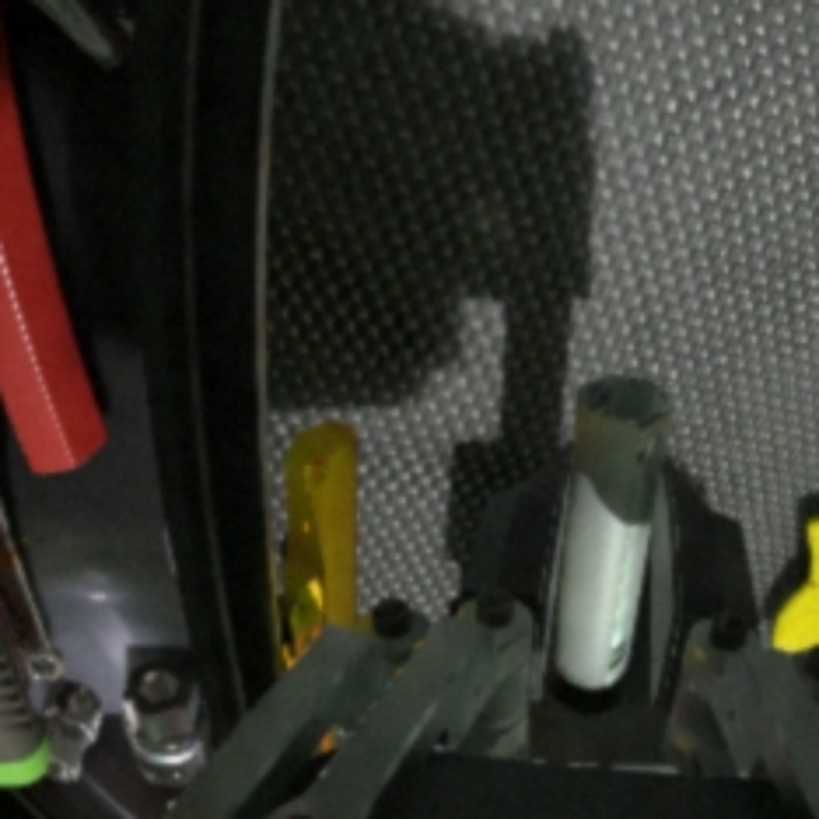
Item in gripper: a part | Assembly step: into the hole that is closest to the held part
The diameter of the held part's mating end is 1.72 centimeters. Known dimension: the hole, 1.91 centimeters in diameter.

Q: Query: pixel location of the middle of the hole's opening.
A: x=587, y=681
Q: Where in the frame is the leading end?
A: x=590, y=662
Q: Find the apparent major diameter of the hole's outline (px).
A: 81 px
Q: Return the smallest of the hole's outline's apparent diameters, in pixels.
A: 61 px
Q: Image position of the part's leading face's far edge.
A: x=597, y=636
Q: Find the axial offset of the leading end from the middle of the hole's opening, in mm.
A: 2 mm
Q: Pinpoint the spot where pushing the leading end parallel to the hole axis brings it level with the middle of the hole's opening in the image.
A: x=589, y=666
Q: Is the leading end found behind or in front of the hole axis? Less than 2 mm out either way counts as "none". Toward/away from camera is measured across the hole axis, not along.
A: behind
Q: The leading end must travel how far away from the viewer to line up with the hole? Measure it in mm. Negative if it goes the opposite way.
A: -5
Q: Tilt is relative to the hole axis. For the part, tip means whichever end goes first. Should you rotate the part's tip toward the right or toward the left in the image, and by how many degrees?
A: Toward the left, 5°
